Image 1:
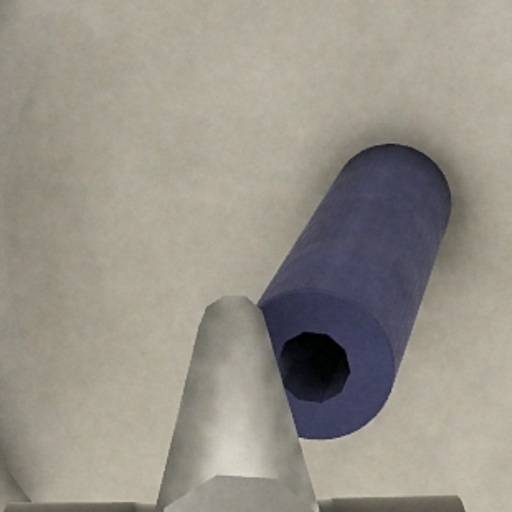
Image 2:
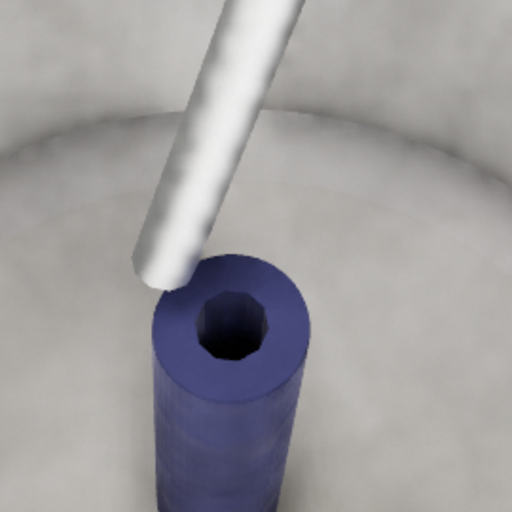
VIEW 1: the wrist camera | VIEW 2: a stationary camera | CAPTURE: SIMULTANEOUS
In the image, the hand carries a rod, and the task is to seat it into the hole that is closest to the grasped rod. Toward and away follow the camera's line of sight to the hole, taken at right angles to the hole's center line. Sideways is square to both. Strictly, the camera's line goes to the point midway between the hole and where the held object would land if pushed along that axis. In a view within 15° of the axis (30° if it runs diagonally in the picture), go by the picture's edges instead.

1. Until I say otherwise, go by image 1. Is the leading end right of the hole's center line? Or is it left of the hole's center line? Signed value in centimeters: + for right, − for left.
-0.76

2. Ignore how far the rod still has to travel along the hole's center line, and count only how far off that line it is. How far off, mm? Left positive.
7.6 mm

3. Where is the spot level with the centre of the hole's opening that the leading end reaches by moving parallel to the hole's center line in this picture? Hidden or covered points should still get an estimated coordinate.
(240, 316)

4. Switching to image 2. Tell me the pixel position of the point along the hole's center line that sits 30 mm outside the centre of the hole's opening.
(244, 169)

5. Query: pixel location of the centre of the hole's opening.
(231, 325)

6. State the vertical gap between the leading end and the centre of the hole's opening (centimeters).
0.30 cm

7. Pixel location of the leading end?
(163, 264)

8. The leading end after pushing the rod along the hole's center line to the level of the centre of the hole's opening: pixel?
(163, 278)

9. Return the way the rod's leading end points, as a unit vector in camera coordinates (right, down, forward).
[-0.34, 0.71, 0.61]

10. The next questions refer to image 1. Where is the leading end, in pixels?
(232, 329)

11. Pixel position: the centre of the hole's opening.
(313, 367)

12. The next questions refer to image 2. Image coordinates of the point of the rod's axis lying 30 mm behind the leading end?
(258, 20)

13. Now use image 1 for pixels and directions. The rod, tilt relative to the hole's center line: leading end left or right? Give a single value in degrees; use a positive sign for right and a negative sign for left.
-4

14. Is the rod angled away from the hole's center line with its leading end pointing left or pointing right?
left

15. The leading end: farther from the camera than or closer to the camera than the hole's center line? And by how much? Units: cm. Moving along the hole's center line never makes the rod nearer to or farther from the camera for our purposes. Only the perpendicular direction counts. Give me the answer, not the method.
closer, 0.09 cm

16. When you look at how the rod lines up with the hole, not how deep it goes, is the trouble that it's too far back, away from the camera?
No

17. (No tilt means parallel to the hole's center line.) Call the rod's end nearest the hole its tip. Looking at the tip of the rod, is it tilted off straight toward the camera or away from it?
Away

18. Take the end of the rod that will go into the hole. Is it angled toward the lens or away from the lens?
Away from the lens
